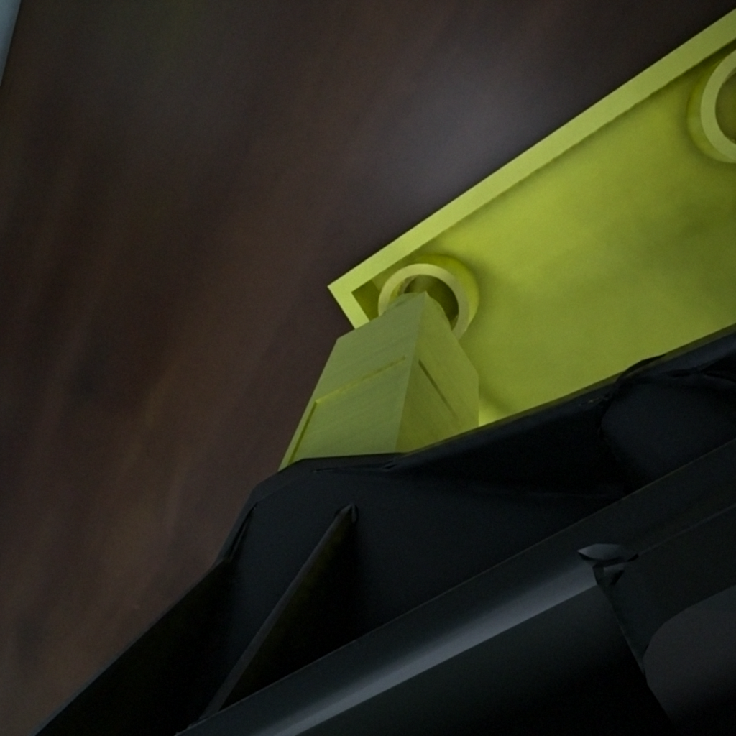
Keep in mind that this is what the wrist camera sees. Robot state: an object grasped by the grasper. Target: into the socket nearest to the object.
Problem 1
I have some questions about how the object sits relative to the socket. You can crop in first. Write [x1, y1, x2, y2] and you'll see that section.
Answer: [240, 220, 520, 500]
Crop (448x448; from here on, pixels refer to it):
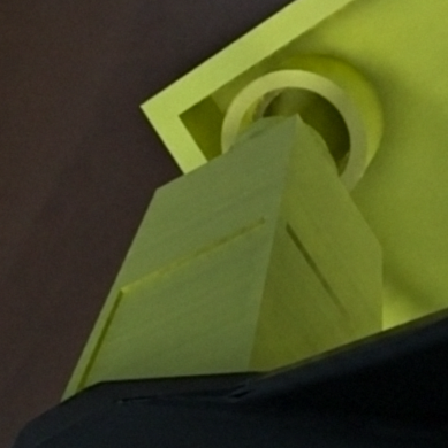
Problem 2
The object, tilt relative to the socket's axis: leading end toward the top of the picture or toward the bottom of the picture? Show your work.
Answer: Leading end at (279, 161)
50 mm back along its center line: (252, 288)
If it were straight, that would be at (207, 235)
The difference has a component of 50.4 px toward the bottom of the picture
At about 5.93 px/mm, that's 50.4 / 5.93 = 8.5 mm
Its tail end leans asin(8.5 / 50) = 10° that way, so its leading end points toward the top of the picture
Answer: Up
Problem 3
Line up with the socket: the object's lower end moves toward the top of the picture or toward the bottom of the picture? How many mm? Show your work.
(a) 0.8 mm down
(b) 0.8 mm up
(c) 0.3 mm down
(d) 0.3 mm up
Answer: Leading end at (279, 161), socket at (292, 144)
Gap along the axis ≈ 12.5 mm
Pushed straight in, it lands at (293, 147)
Its miss has a component of 3.6 px toward the bottom of the picture
Scale that way ≈ 4.55 px/mm
Offset = 3.6 / 4.55 = 0.8 mm
Answer: b
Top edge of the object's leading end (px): (280, 113)
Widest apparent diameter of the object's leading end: 102 px
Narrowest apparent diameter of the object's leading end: 91 px
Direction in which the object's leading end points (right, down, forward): [0.15, -0.47, 0.87]
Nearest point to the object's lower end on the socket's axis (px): (279, 157)
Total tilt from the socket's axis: 13 degrees
